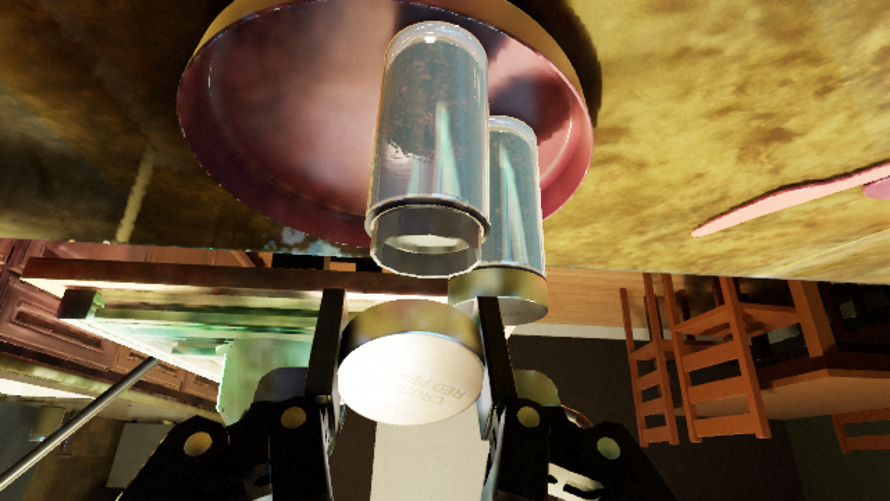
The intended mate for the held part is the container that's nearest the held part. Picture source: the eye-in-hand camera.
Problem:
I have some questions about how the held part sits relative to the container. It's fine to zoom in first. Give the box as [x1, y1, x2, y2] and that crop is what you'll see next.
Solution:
[250, 140, 540, 430]
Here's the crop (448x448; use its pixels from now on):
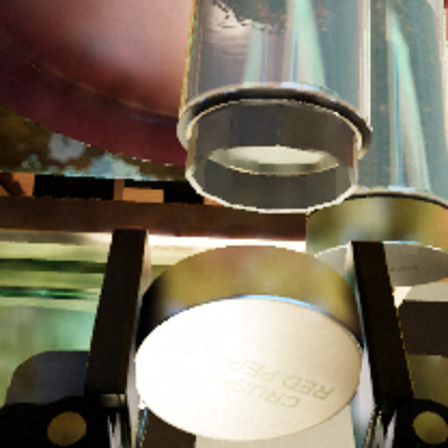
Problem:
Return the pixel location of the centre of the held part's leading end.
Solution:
[249, 323]
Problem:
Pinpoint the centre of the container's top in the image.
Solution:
[272, 181]
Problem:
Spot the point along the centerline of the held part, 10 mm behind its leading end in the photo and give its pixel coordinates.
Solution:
[249, 365]
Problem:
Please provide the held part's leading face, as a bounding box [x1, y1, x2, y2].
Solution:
[137, 243, 359, 389]
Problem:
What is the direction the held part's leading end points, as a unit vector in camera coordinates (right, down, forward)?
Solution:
[-0.06, -0.61, 0.79]
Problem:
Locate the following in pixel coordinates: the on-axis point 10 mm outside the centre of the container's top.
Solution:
[270, 224]
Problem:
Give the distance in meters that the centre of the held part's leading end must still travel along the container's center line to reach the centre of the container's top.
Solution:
0.0314 m
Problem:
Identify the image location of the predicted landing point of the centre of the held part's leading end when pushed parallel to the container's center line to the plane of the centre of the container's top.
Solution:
[258, 177]
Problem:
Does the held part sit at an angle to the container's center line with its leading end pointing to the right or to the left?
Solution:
left
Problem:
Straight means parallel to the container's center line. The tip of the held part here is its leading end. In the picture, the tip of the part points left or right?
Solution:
left
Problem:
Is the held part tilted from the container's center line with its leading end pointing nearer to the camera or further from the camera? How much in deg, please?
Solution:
28 degrees further
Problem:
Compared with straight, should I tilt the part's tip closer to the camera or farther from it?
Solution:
Closer to the camera.
